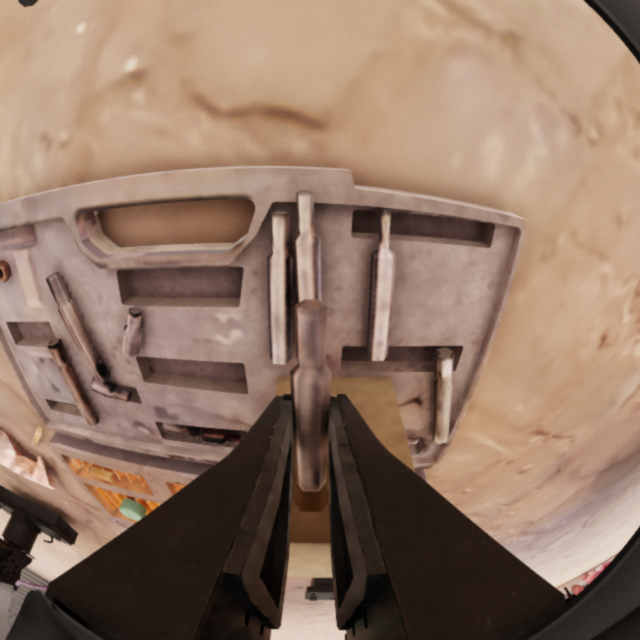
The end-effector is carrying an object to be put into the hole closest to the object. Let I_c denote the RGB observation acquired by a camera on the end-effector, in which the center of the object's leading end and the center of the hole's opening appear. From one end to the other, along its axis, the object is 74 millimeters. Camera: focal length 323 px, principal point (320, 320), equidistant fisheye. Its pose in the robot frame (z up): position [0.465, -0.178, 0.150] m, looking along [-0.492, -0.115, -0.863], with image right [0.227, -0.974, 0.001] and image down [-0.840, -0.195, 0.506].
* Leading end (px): (311, 481)
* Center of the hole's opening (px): (311, 496)
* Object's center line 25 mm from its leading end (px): (310, 441)
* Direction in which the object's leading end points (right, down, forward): [-0.02, 0.88, 0.48]
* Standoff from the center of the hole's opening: 5.8 mm
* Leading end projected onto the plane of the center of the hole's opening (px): (310, 489)
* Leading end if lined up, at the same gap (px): (311, 489)

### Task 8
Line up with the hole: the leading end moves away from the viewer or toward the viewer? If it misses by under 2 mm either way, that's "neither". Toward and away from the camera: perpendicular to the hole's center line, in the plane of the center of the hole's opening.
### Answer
Toward

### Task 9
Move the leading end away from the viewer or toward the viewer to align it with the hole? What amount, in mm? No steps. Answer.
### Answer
3.4 mm toward

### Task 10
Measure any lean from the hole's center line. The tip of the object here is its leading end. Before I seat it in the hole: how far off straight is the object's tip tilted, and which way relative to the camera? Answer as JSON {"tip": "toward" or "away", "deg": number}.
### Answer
{"tip": "toward", "deg": 2}

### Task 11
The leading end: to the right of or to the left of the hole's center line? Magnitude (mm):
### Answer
0.1 mm left

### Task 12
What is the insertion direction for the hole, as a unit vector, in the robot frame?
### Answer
[-0.98, -0.21, 0.00]

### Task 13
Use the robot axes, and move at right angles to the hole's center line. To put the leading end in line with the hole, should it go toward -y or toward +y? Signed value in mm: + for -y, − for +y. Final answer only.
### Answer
0.2

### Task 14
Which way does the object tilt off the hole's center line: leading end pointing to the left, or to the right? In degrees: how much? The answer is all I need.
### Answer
0°

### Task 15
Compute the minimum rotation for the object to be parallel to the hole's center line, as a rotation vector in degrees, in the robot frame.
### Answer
[0, -2, 0]
